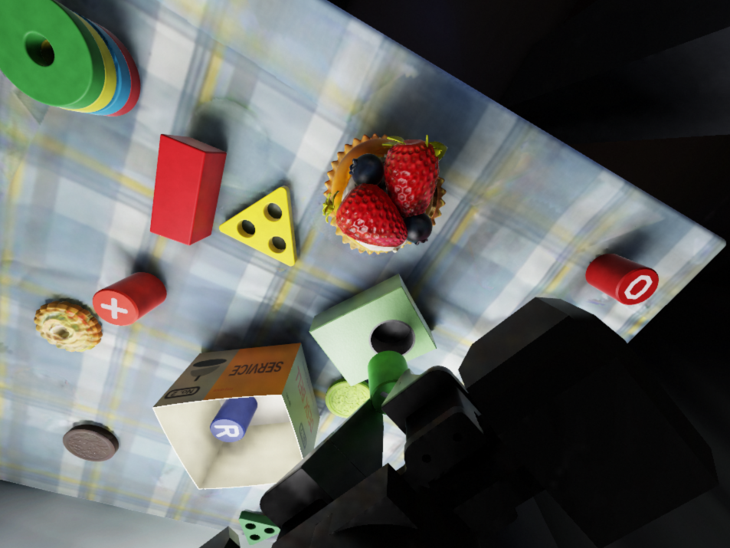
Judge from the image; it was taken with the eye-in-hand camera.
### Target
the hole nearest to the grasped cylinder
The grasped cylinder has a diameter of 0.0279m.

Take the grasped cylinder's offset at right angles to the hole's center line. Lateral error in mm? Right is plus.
-5 mm

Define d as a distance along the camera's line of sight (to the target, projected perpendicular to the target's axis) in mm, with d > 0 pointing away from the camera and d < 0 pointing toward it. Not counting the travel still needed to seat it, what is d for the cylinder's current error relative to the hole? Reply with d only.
10

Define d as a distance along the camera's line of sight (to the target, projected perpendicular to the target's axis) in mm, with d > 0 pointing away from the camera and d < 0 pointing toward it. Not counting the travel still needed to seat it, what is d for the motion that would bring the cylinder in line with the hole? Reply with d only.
-10

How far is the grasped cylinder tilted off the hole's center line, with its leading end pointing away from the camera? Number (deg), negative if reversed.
1

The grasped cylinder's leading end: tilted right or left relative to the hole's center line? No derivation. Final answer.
left

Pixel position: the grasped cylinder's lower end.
x=387, y=366

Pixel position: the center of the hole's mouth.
x=392, y=339

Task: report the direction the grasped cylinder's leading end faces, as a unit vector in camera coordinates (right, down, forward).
[-0.10, -0.37, 0.93]

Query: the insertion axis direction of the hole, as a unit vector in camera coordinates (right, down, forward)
[-0.03, -0.39, 0.92]

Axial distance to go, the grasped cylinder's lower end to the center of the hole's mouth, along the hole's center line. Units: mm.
16 mm

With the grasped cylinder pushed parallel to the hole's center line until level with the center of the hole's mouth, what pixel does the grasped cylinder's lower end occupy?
x=386, y=351
